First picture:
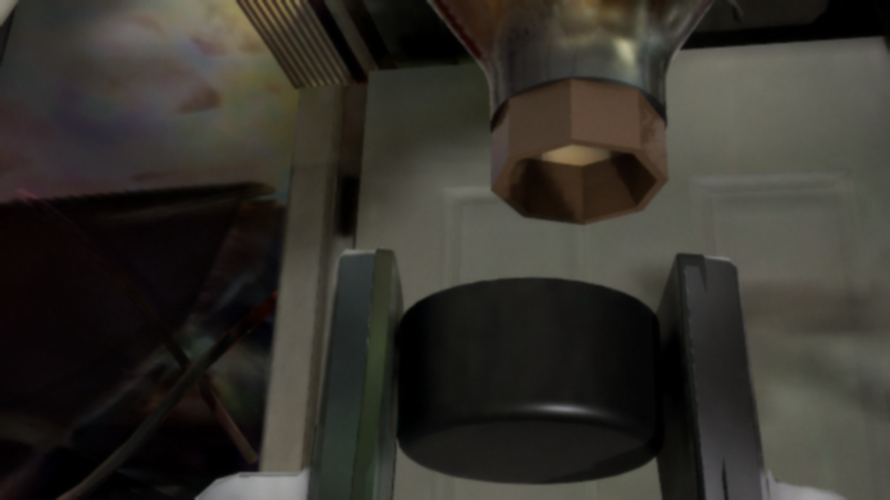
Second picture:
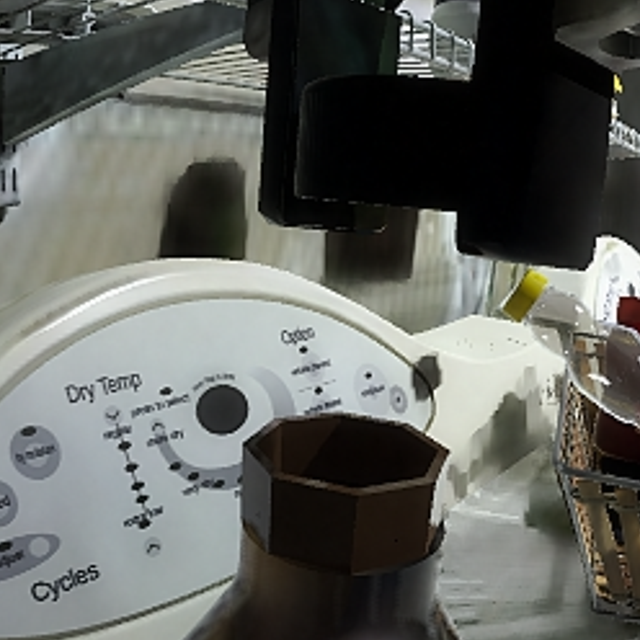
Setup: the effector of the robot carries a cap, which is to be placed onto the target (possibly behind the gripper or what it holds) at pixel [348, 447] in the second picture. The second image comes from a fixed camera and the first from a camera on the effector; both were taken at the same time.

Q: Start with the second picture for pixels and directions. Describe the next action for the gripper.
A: Shift the cap 5 mm left and 17 mm toward the camera. Then push it straight on.

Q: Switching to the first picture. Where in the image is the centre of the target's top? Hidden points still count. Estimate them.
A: (578, 185)

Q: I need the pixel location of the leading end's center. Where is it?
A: (528, 329)

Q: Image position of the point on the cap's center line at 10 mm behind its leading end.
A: (528, 409)

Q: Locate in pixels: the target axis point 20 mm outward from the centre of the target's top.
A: (581, 313)

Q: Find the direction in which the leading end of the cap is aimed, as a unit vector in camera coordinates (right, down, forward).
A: [0.03, -0.90, 0.44]

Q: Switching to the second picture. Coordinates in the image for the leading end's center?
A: (409, 204)

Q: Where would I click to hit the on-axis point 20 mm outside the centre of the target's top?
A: (360, 282)

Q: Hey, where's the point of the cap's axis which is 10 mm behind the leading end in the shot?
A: (414, 131)

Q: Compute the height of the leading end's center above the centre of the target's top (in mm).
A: 29

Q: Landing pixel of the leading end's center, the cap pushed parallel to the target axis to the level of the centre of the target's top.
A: (392, 406)

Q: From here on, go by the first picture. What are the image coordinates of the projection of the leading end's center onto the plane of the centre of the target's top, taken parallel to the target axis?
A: (527, 127)
